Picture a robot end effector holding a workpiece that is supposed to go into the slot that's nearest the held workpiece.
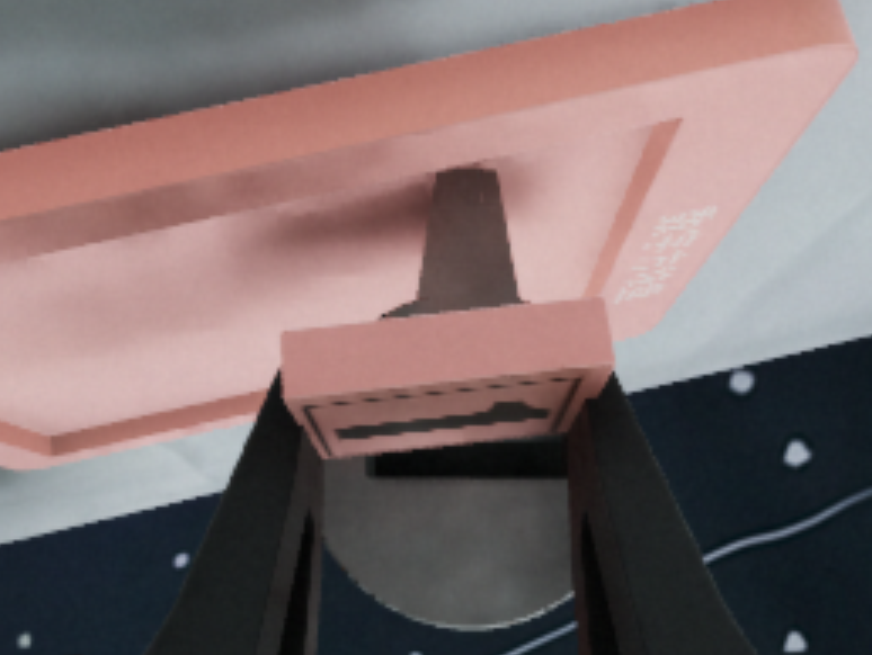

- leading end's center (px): x=445, y=417
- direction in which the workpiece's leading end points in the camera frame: [0.01, 0.35, 0.94]
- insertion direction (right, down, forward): [0.03, 0.29, 0.96]
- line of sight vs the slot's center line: 6 degrees
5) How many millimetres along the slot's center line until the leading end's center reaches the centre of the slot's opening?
Can't tell exactly from nearly end-on: about 26 to 43 mm. A side view would settle it.
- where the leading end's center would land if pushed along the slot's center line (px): x=449, y=454
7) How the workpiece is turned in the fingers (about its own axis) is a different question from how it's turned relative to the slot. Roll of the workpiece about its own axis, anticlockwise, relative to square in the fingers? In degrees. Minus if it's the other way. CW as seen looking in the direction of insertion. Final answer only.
6
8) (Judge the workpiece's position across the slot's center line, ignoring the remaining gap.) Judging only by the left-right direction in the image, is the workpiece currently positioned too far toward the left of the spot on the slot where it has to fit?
Yes
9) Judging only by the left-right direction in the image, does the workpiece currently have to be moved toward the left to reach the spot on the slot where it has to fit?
No
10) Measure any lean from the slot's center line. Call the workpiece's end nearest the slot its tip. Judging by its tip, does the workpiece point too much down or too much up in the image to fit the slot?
down
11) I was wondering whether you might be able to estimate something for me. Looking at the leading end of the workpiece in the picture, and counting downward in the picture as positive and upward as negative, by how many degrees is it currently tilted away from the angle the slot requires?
+4°
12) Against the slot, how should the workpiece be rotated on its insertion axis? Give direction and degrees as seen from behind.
Clockwise 6°
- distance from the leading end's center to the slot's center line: 3.0 mm
